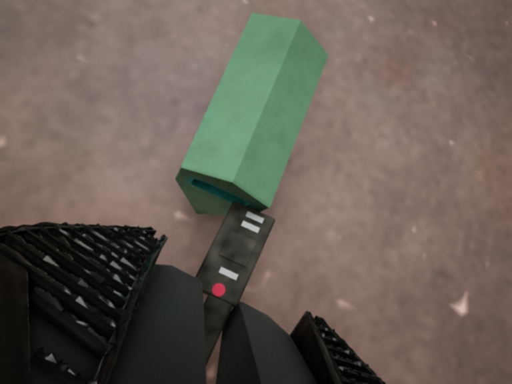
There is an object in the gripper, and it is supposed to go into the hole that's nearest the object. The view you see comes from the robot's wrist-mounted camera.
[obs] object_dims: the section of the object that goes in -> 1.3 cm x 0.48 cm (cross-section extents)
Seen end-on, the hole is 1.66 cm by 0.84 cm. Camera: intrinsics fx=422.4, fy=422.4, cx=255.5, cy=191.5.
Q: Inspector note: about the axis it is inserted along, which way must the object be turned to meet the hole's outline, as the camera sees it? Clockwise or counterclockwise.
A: clockwise

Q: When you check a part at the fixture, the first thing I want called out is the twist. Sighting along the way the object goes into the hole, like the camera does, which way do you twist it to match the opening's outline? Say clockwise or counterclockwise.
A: clockwise

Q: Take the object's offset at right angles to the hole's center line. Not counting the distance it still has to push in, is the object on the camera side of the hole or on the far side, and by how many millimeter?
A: On the far side, 1.9 mm.

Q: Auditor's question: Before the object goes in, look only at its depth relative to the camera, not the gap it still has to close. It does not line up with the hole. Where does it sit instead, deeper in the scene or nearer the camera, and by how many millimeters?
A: Deeper in the scene, 1.9 mm

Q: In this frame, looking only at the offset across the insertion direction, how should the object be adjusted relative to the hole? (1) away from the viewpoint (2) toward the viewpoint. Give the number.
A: 2

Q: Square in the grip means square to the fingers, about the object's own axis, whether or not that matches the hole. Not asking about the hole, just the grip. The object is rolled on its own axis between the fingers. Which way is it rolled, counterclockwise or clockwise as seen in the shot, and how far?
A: Counterclockwise, 15.3°

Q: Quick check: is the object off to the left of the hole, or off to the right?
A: It's off to the right.

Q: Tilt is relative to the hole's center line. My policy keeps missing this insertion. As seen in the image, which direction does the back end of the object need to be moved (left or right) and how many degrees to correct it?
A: Right, 3.9 degrees

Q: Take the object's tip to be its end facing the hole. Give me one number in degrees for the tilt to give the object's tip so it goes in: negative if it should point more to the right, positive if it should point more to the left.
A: +3.9°

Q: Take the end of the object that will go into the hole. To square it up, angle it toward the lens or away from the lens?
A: Toward the lens
